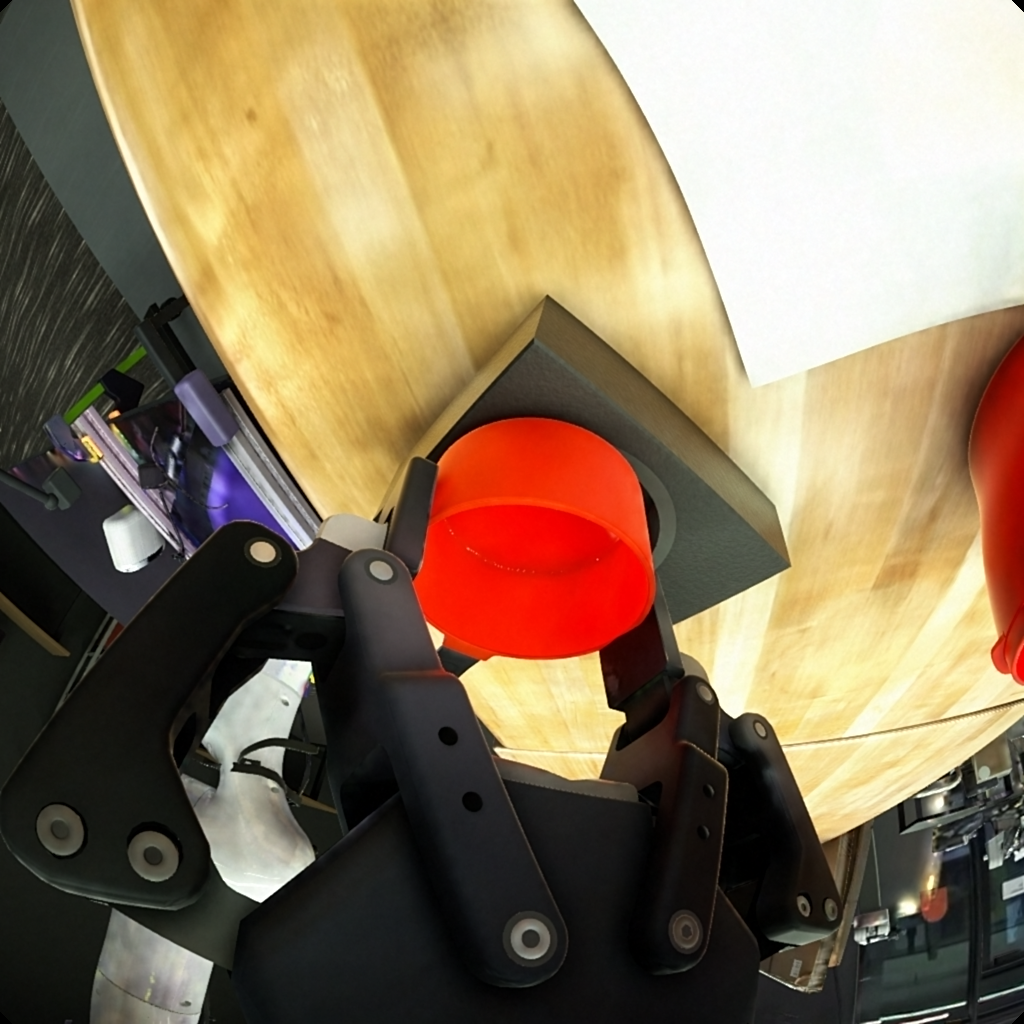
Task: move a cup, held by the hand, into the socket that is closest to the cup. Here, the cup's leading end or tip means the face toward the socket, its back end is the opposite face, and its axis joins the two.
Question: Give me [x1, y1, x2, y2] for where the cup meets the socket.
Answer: [310, 190, 830, 710]
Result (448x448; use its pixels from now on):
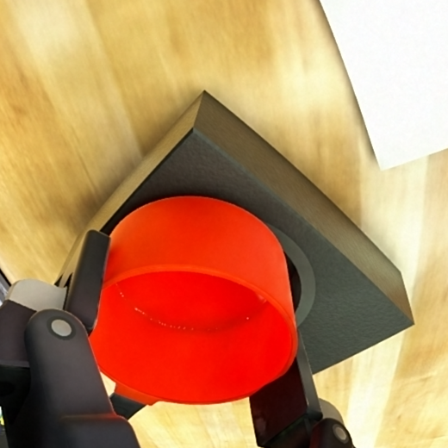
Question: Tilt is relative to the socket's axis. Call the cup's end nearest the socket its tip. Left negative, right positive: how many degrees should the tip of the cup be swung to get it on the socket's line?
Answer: 3°
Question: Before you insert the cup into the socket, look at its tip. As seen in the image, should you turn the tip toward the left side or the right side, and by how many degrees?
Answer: The right side, 3 degrees
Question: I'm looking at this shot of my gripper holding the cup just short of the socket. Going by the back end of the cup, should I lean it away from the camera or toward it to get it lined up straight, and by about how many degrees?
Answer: Away from the camera, 2°
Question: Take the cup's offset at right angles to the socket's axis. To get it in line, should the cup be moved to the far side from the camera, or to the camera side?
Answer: To the far side from the camera, 15.8 mm.
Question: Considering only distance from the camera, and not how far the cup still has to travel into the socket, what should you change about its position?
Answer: Move it farther from the camera
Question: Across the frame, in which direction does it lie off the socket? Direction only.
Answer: left
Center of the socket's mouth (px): [211, 292]
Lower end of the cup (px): [194, 270]
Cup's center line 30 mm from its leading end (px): [185, 341]
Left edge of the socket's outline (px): [124, 278]
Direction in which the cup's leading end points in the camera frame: [0.12, -0.68, 0.72]
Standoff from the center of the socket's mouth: 5.9 mm
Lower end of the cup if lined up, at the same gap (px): [210, 304]
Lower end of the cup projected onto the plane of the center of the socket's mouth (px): [196, 258]
